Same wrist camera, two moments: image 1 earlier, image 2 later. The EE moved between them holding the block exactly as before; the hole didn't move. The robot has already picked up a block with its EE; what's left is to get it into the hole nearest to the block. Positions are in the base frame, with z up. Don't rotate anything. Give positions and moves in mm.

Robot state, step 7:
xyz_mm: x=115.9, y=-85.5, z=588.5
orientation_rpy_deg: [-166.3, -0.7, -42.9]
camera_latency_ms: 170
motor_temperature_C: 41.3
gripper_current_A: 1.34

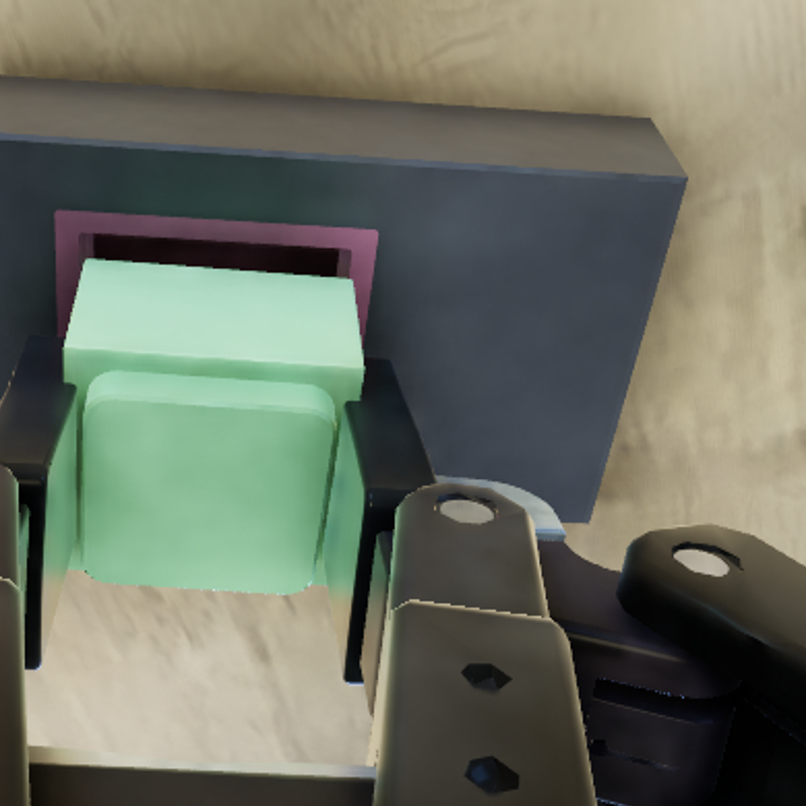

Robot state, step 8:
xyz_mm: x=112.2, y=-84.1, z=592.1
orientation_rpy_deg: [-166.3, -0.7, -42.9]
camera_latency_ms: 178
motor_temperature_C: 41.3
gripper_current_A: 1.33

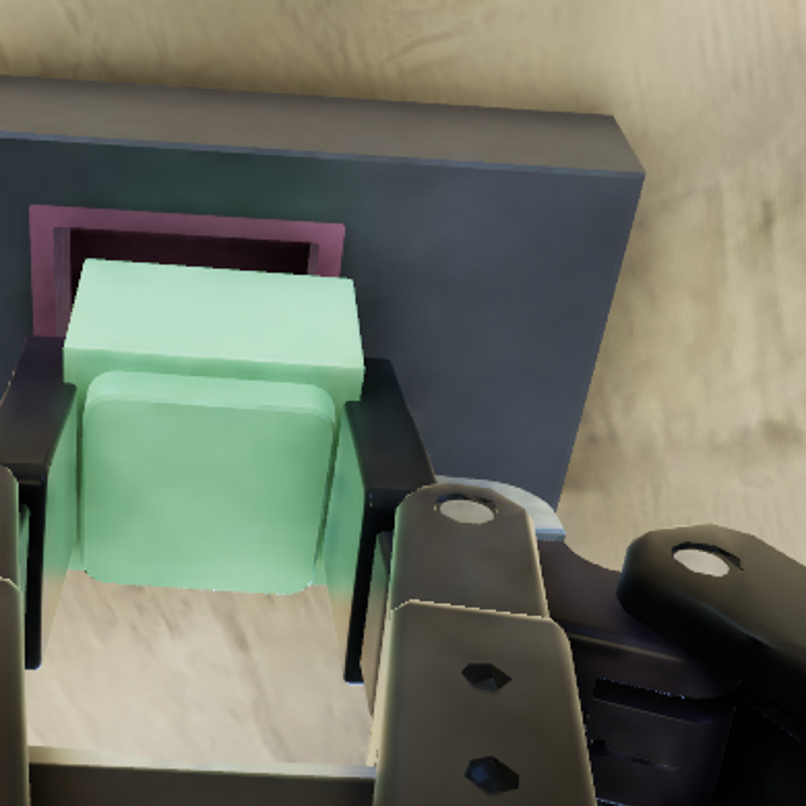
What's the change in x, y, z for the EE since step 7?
x=-3.7, y=1.4, z=3.6
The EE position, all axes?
x=112.2, y=-84.1, z=592.1
